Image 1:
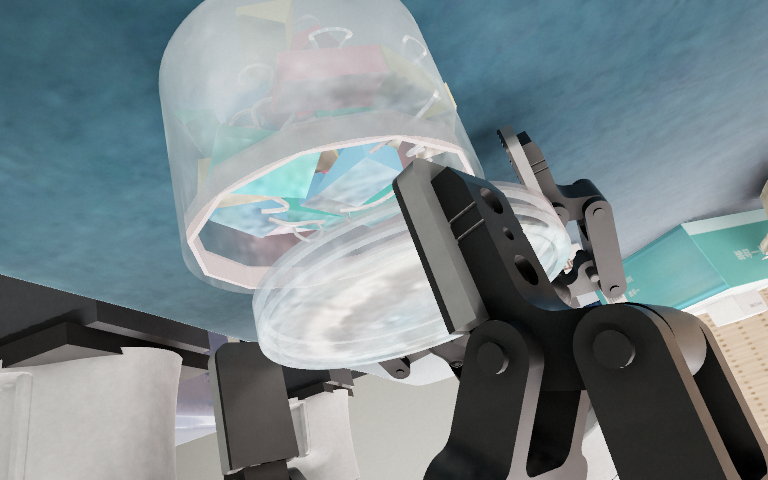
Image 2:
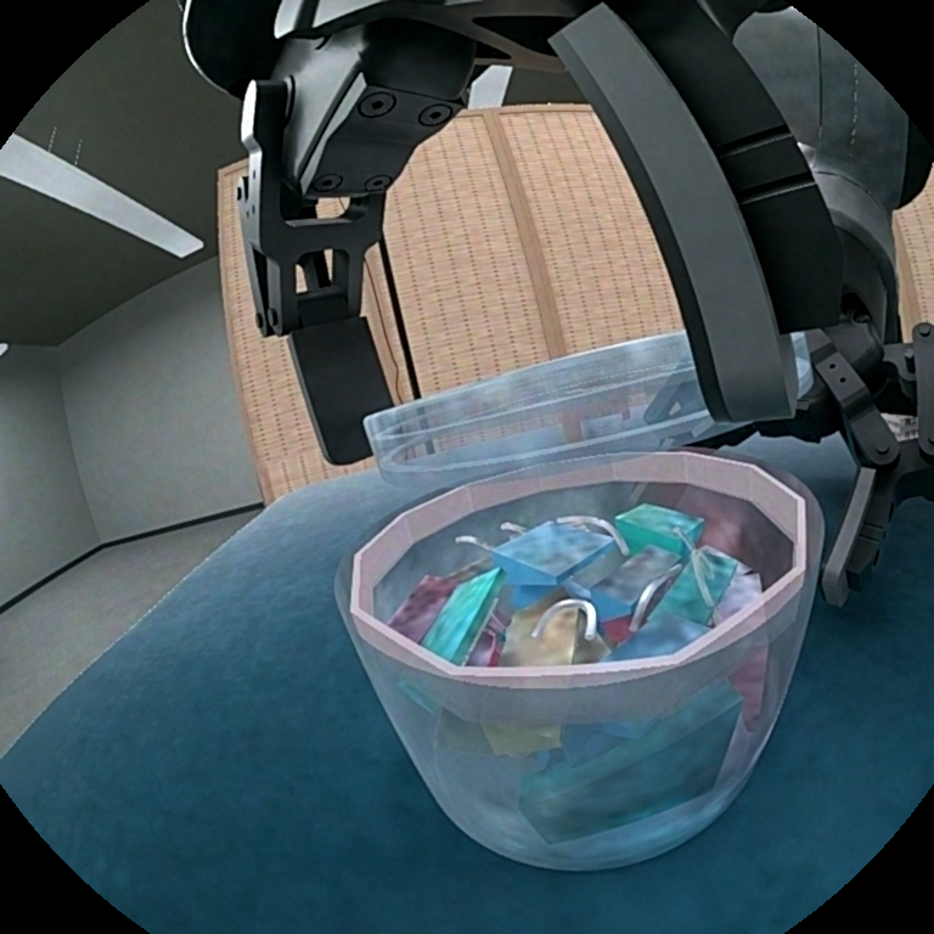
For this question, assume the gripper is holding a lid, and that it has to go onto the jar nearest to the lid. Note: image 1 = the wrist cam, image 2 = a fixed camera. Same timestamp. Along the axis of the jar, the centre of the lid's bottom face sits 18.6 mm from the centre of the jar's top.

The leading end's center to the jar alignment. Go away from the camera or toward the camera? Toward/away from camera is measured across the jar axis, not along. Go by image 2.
toward
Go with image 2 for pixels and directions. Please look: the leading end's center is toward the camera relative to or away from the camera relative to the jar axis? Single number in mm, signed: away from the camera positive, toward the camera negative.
18.2
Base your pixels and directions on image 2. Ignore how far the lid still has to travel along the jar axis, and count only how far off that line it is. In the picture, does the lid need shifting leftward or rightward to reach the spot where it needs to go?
It needs shifting leftward.
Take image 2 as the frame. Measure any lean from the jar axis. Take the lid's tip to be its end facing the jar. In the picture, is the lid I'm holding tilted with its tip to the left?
No
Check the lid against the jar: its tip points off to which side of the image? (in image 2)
Right
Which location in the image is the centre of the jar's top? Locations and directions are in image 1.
(341, 229)
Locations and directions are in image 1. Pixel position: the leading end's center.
(408, 276)
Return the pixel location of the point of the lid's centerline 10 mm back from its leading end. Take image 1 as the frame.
(417, 303)
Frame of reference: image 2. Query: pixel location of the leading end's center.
(592, 406)
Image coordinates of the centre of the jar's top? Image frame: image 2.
(573, 512)
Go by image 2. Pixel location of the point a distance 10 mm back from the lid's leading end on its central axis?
(581, 365)
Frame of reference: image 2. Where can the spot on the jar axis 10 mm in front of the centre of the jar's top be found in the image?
(566, 465)
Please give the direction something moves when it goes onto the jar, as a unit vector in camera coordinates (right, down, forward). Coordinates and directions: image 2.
[0.21, 0.95, 0.21]
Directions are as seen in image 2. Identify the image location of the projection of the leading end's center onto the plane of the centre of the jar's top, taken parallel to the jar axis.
(603, 481)
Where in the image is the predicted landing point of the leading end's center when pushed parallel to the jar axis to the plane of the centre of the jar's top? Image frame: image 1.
(391, 228)
